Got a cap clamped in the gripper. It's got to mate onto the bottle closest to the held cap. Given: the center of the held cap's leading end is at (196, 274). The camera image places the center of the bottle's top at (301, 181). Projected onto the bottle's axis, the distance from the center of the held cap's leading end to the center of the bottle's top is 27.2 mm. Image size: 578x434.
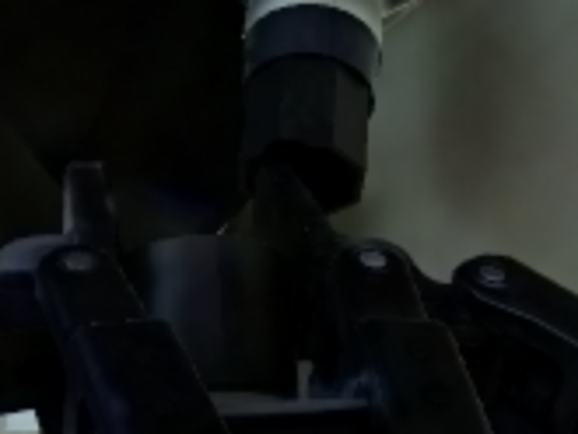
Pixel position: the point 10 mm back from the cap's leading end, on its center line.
(199, 327)
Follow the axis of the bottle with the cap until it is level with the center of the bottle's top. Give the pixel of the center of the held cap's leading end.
(217, 154)
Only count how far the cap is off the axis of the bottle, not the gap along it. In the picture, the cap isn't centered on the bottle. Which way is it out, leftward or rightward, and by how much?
Leftward, 17 mm
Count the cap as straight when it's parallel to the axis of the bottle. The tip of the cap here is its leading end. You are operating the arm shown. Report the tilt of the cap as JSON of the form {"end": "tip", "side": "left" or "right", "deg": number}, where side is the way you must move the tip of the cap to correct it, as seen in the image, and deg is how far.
{"end": "tip", "side": "right", "deg": 13}
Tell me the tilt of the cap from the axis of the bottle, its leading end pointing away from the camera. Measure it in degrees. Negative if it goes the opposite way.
-7
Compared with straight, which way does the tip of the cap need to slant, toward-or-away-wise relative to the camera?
Away from the camera
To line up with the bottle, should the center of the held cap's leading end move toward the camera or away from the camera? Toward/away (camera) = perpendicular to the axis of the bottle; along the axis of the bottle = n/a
away
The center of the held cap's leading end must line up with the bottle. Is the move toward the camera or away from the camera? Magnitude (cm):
0.5 cm away
